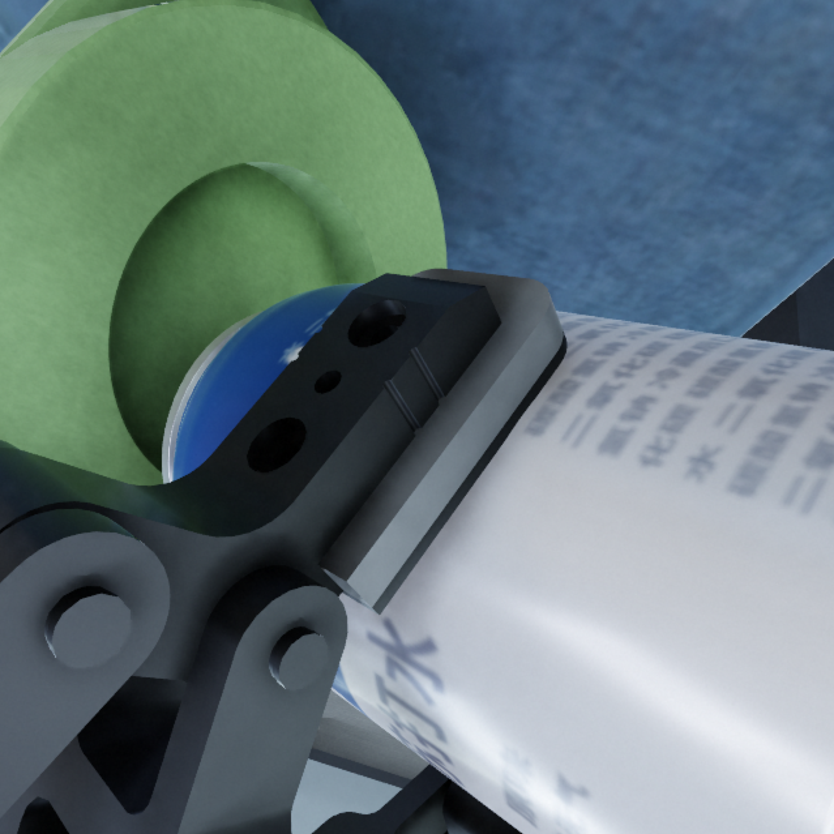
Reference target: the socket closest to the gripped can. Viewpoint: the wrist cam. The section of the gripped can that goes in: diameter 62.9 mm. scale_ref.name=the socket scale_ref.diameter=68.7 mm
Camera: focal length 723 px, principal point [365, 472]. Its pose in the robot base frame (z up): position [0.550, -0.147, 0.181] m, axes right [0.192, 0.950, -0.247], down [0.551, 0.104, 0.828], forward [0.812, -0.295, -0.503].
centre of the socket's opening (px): [264, 341]
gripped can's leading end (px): [284, 442]
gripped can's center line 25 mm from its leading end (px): [369, 478]
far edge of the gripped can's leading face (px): [371, 470]
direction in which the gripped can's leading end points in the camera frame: [-0.67, -0.28, 0.68]
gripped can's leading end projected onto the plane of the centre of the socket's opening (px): [239, 422]
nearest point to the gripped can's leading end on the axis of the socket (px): [311, 356]
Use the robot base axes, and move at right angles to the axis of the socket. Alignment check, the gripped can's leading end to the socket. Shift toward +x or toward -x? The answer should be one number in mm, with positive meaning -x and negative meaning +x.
10
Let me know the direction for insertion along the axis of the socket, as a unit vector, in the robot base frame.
[0.21, -0.89, -0.40]
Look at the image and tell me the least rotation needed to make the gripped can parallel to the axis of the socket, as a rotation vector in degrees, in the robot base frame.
[-1, 2, -4]
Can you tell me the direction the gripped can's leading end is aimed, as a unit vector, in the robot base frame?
[0.27, -0.87, -0.41]
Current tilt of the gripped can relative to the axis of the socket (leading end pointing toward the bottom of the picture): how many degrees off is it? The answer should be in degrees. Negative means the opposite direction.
1
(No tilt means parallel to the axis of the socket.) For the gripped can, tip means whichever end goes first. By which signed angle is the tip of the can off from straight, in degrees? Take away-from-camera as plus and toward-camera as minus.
+4°
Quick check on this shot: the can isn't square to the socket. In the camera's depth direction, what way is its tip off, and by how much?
Away from the camera, 4°
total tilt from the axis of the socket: 4°
